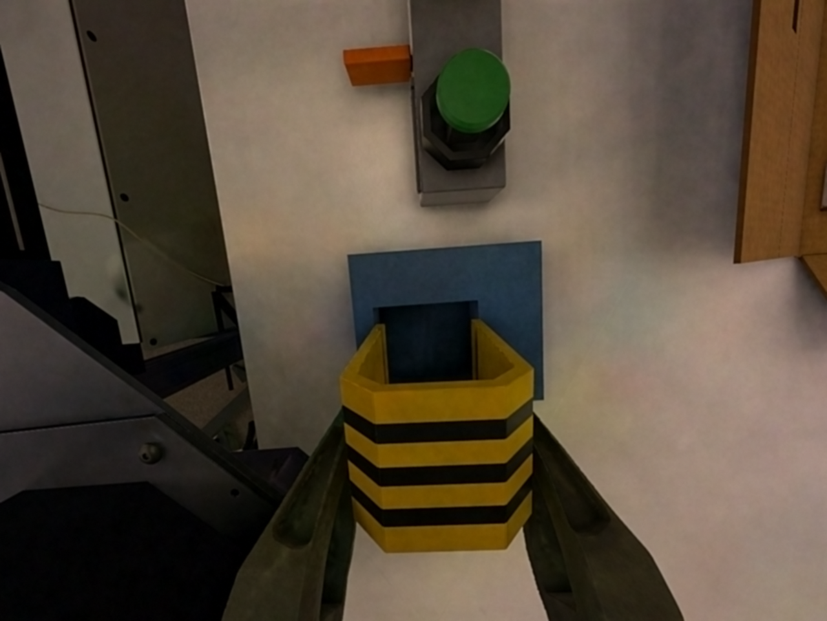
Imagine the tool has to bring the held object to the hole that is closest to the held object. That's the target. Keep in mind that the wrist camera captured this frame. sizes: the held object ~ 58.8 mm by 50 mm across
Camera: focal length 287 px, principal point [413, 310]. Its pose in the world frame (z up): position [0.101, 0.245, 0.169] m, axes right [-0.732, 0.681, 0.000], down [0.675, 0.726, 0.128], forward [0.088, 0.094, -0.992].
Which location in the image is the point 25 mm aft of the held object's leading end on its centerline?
[431, 381]

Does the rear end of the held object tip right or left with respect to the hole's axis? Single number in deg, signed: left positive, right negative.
1

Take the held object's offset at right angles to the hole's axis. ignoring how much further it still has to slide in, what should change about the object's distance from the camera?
make it closer

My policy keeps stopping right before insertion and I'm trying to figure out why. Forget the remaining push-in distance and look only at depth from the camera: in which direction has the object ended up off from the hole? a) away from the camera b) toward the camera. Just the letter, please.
a

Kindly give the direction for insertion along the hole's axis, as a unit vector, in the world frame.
[0.00, 0.00, -1.00]

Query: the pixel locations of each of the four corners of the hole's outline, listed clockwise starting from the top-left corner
[372, 307], [477, 300], [481, 386], [380, 393]

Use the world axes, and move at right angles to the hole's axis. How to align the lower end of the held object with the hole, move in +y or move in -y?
-y

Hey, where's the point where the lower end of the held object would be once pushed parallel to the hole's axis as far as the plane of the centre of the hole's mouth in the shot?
[429, 362]

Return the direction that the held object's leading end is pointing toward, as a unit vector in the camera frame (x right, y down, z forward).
[0.02, -0.16, 0.99]

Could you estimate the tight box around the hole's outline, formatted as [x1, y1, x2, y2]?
[372, 300, 481, 393]

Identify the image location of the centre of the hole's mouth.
[428, 347]

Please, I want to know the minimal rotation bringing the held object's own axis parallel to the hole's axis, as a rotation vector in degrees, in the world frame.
[1, -2, 0]

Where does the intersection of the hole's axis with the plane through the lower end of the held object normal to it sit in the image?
[428, 349]

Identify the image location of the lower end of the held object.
[429, 364]

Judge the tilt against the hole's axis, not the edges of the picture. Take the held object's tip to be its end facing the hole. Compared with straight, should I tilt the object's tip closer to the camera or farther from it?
Farther from the camera.

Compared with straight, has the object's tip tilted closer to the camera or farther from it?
Closer to the camera.
